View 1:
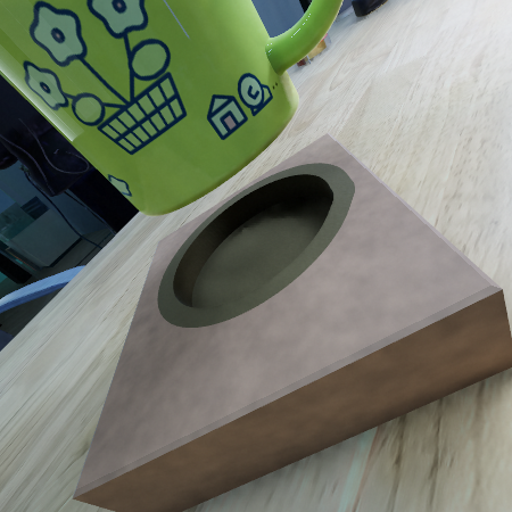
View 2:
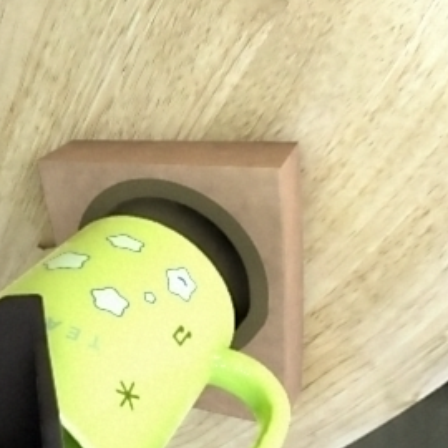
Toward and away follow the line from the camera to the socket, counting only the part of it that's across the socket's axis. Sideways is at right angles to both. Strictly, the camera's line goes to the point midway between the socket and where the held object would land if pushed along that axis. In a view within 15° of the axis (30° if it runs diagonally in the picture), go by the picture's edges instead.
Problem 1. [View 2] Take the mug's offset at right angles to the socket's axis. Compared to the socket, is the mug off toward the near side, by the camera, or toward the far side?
Toward the near side, 14 mm.
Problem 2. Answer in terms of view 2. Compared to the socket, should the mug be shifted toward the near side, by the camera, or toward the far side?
Toward the far side, 14 mm.
